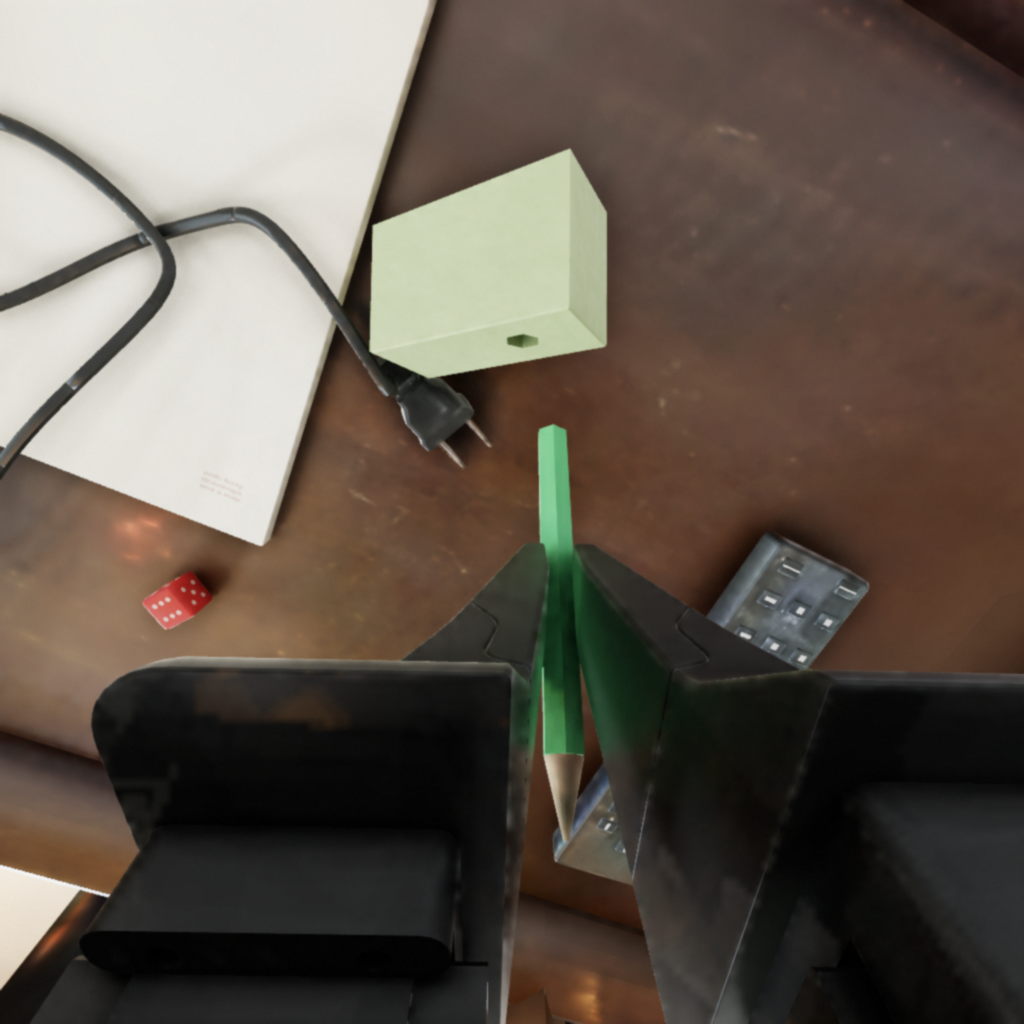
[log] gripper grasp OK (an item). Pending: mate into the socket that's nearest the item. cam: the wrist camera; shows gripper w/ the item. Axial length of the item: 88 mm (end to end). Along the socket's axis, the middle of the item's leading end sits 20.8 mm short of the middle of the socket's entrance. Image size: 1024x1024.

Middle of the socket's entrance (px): [522, 341]
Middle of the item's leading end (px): [552, 434]
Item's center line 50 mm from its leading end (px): [558, 618]
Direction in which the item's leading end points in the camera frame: [0.02, -0.83, 0.55]
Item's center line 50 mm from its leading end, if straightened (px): [550, 630]
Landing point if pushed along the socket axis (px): [552, 355]
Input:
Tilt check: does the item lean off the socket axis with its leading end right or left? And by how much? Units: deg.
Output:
Left, 1.1°
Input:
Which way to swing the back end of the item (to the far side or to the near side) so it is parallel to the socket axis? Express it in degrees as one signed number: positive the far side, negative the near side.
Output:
30.7
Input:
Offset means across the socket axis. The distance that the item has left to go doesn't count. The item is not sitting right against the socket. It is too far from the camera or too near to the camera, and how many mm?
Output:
Too far from the camera, by 9 mm.
